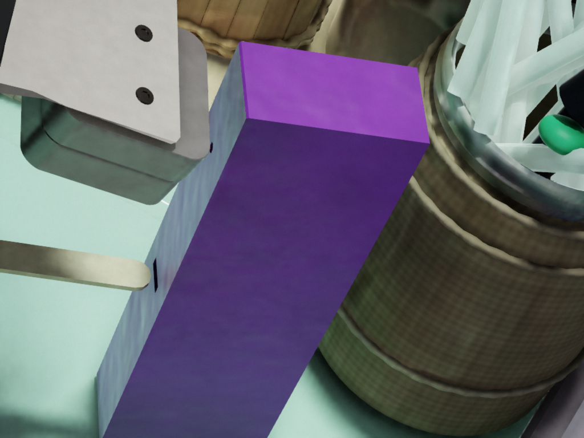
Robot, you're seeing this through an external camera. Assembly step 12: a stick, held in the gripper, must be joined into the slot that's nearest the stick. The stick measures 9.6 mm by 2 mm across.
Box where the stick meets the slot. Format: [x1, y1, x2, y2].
[40, 200, 200, 360]
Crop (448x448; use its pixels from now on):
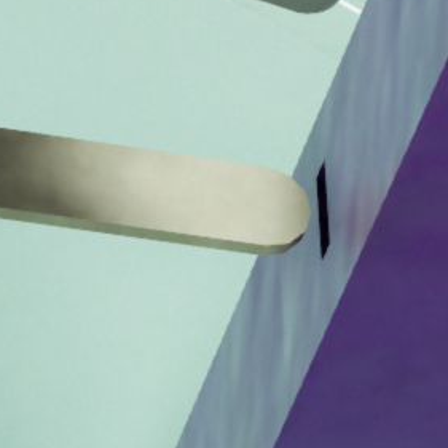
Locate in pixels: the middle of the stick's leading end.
(308, 217)
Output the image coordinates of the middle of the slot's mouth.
(323, 210)
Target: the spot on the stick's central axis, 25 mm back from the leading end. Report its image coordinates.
(72, 183)
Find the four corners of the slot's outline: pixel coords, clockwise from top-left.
(324, 159), (329, 243), (321, 262), (316, 177)
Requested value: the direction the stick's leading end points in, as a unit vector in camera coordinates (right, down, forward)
[0.95, 0.15, 0.29]
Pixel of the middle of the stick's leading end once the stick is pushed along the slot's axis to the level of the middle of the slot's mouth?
(329, 219)
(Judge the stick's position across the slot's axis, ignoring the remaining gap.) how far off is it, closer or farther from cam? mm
closer, 3.2 mm
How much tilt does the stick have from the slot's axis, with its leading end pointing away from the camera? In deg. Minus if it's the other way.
0
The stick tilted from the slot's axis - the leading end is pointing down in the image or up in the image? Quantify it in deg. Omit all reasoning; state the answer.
Down, 1°
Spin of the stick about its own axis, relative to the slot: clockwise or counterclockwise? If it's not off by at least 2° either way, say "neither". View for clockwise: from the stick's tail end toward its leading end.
Clockwise
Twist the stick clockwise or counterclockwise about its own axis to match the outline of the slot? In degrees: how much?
Counterclockwise, 5°
